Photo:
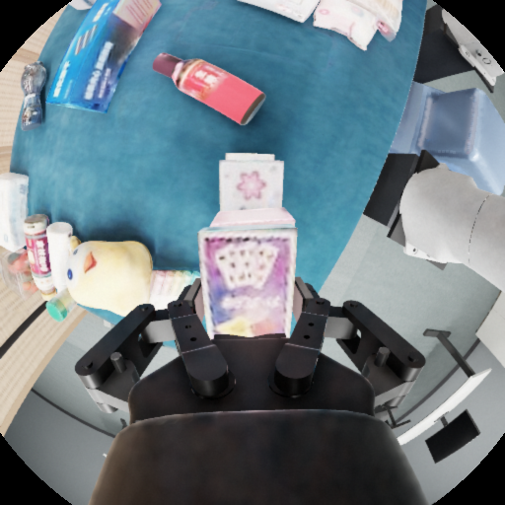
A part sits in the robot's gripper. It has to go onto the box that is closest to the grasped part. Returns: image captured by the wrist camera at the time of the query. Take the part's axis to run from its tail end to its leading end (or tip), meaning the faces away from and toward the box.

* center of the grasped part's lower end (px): (247, 287)
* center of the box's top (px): (250, 279)
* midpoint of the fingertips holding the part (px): (248, 290)
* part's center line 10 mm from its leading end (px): (247, 293)
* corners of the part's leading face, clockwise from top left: (202, 224), (291, 224), (285, 336), (212, 337)
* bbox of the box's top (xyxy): [204, 220, 295, 324]
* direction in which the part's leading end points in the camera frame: [-0.03, -0.26, 0.96]
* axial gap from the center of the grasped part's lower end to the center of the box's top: 18 mm
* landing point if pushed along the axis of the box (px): (247, 275)

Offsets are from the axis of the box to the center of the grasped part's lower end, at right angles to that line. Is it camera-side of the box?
Yes.

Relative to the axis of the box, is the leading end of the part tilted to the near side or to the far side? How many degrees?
7.6 deg to the far side

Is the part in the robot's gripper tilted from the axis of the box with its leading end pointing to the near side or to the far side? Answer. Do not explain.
far side
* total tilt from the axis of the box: 7.6 deg
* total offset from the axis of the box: 4 mm
